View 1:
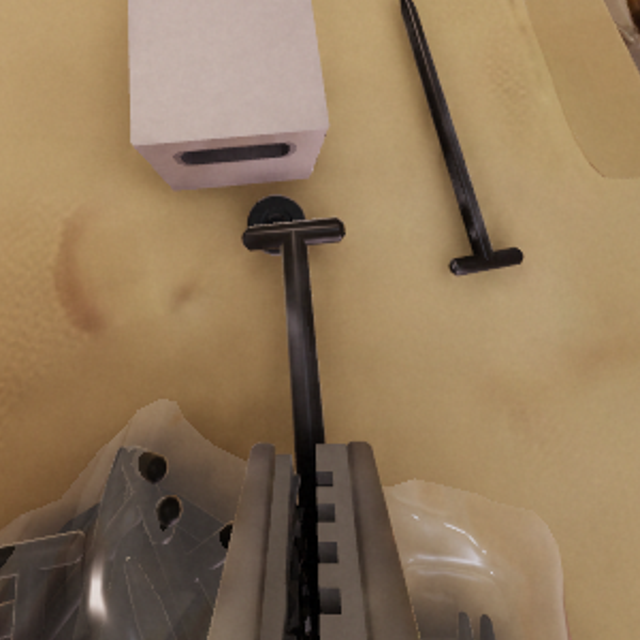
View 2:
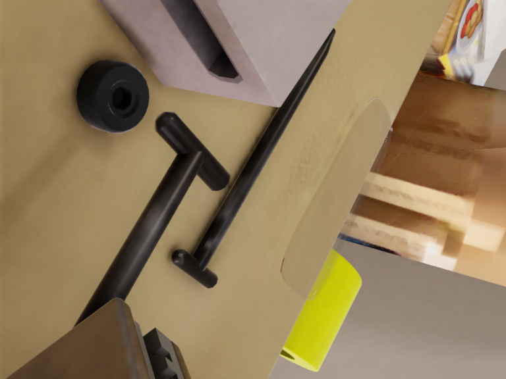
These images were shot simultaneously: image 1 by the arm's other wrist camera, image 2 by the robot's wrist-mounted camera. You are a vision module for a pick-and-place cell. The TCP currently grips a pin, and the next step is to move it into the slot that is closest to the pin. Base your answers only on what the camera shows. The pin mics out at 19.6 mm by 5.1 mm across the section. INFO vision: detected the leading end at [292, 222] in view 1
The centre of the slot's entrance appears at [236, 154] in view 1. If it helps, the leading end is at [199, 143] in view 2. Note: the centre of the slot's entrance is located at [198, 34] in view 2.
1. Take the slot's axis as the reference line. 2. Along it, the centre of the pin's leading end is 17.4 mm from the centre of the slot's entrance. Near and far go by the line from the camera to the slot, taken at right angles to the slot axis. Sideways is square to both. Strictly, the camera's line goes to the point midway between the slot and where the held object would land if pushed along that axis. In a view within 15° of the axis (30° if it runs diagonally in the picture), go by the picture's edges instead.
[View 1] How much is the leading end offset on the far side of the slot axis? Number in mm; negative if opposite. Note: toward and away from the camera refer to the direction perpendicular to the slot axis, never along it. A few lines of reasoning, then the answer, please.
View 1: leading end at [292, 222], slot at [236, 154]
View 2: leading end at [199, 143], slot at [198, 34]
Let g be the gap along the axis, d the offset away from view 1's camera, and s the offset to the right in view 1
s ≈ 10.1 mm
In view 1 it looks 13.9 mm out along the axis: 0.94 g + 0.33 d - 0.02 s = 13.9
In view 2 it looks 12.1 mm across the axis (right is positive): -0.56 d + 0.83 s = 12.1
Solving: g = 17.3 mm, d = -6.6 mm
=> -6.6
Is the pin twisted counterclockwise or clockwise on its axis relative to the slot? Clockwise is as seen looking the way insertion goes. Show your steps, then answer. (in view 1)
Across its leading end, its midline runs from [242, 228] to [343, 217]
Matched to the slot, that would run from [241, 225] to [342, 220]
So it's rolled about 10° counterclockwise
=> Counterclockwise
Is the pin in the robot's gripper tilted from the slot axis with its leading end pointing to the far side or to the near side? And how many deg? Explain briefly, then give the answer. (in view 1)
If it were straight, the pin would be seen about 81° from end-on
It's seen about 71° from end-on
Its tail end leans 81 - 71 = 10° to the near side, so its leading end points to the far side
=> 10 degrees to the far side
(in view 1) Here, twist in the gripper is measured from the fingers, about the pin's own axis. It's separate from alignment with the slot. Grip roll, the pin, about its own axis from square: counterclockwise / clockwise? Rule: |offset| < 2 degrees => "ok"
Counterclockwise
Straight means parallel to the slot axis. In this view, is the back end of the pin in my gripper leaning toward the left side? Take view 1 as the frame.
Yes
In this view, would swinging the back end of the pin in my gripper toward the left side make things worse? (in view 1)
Yes
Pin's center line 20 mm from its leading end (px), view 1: [301, 331]
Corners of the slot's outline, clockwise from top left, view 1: [177, 152], [290, 142], [288, 156], [185, 165]
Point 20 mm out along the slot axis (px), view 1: [243, 245]
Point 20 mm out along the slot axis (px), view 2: [138, 112]
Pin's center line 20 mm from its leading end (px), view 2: [147, 231]
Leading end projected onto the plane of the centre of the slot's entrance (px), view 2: [247, 75]
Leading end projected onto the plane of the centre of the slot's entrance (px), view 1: [282, 138]
